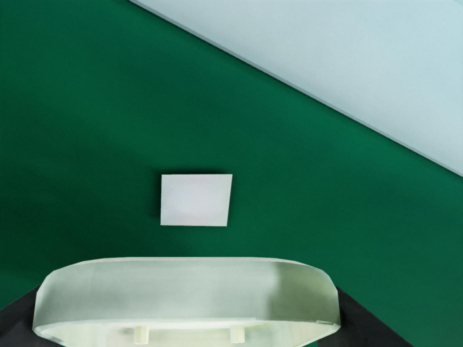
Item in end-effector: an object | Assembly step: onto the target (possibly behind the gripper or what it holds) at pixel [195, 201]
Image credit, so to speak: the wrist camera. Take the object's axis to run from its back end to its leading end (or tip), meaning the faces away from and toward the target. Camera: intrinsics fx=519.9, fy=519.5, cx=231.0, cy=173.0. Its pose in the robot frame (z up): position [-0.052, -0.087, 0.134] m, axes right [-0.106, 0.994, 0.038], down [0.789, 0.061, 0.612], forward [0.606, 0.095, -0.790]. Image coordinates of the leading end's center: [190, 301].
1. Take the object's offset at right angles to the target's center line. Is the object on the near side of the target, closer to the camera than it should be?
Yes
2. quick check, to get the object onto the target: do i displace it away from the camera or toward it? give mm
away from the camera, 7.3 mm
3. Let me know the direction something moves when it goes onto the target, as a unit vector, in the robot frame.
[0.00, 0.00, -1.00]
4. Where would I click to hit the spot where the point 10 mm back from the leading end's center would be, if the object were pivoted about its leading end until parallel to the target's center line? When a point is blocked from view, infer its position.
[189, 335]
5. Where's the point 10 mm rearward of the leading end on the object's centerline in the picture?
[189, 343]
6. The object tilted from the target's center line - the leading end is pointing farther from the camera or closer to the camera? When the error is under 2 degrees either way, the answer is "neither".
closer
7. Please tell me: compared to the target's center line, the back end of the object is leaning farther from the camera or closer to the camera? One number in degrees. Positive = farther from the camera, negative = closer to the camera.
29
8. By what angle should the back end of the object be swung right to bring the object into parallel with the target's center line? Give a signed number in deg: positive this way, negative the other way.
-1
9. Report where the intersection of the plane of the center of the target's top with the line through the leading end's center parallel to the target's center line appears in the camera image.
[193, 183]
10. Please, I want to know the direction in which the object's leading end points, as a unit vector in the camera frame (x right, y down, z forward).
[-0.02, -0.92, 0.39]
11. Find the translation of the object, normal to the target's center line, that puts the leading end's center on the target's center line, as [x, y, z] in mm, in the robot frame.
[7.3, 0.9, 0.0]
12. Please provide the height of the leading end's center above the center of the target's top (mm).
46.7 mm
